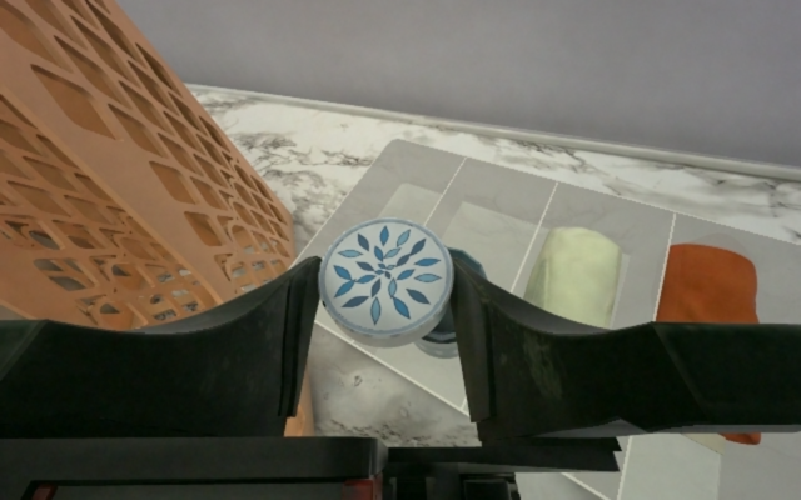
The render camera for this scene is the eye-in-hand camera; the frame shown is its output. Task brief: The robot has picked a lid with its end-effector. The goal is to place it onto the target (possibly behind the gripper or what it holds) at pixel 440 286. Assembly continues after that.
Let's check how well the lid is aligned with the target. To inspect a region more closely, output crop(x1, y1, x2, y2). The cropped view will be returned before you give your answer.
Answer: crop(230, 140, 520, 430)
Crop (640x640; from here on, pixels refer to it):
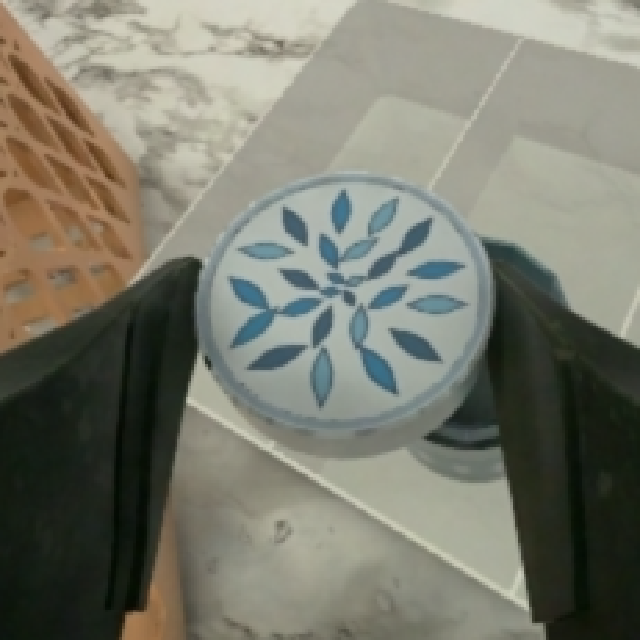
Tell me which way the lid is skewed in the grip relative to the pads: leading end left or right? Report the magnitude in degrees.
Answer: 3.7° right
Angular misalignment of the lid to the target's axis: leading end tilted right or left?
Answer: Left
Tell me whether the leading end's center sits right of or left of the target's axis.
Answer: Left
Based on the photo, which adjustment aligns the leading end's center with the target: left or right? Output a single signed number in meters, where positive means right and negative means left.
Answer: 0.0277
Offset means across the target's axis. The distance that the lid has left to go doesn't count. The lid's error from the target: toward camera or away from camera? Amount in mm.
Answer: Toward camera, 2.6 mm.
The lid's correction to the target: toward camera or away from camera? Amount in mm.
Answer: Away from camera, 2.6 mm.
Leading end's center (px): (349, 319)
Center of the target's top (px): (465, 324)
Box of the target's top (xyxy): [362, 234, 573, 429]
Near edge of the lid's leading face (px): (379, 455)
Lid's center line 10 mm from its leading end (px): (345, 299)
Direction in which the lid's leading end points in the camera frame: [0.05, 0.54, 0.84]
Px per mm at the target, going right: 3.7
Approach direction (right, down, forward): [0.15, 0.49, 0.86]
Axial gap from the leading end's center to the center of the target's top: 0.0277 m
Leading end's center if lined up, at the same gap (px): (461, 278)
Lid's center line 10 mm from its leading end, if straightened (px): (340, 301)
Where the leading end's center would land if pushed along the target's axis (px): (369, 359)
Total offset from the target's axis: 0.0278 m
